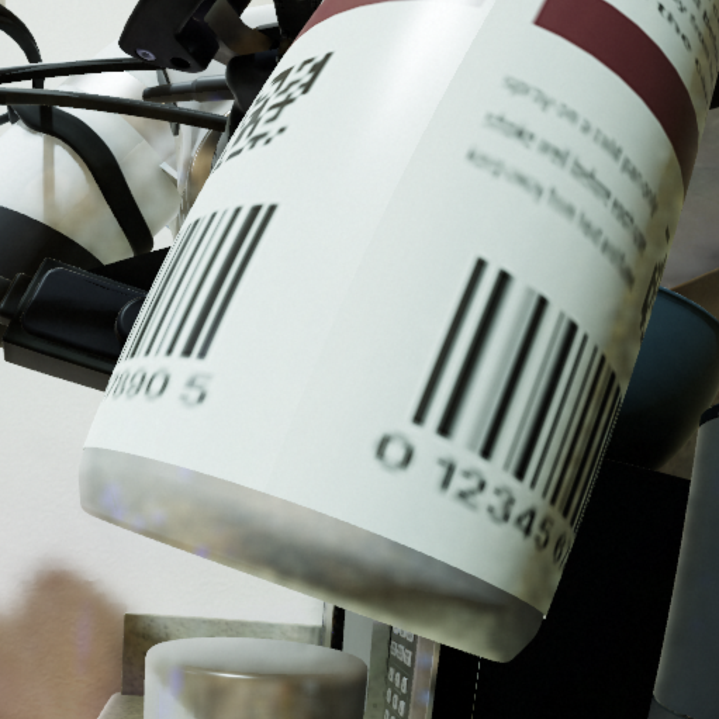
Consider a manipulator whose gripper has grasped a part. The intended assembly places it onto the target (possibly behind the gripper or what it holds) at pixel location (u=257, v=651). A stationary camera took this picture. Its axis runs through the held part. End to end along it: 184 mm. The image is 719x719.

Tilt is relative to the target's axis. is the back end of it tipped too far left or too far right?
right
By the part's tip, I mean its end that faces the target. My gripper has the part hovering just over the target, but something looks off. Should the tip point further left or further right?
Further right.
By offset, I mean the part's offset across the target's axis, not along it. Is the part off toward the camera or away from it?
toward
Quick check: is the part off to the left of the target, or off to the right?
It's off to the right.
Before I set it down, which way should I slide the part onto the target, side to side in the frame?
Left
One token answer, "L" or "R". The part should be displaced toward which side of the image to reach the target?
L
